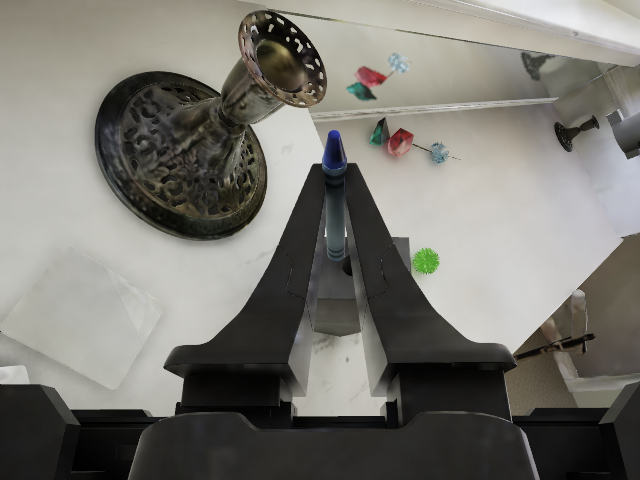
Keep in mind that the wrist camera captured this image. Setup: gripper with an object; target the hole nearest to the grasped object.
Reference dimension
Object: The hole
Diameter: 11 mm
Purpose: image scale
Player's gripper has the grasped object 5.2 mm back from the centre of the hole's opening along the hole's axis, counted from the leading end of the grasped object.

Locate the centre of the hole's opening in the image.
[353, 265]

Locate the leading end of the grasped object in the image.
[336, 255]

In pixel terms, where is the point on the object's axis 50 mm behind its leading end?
[335, 196]

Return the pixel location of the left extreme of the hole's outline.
[341, 264]

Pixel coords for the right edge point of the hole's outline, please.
[365, 265]

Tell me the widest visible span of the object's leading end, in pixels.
16 px

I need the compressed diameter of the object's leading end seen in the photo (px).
15 px

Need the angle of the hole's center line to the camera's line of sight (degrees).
24°

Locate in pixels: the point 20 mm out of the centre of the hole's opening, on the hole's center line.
[354, 246]

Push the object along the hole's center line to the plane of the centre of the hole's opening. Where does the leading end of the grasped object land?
[336, 260]

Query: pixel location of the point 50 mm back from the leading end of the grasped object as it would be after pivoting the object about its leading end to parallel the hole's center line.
[334, 197]

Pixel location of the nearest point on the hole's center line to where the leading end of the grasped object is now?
[353, 260]

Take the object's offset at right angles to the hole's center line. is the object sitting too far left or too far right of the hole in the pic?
too far left

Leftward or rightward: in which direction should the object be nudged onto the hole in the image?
Rightward

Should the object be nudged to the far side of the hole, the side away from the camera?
No

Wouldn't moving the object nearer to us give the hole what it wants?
Yes

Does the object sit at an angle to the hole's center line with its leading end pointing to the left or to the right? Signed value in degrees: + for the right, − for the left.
0
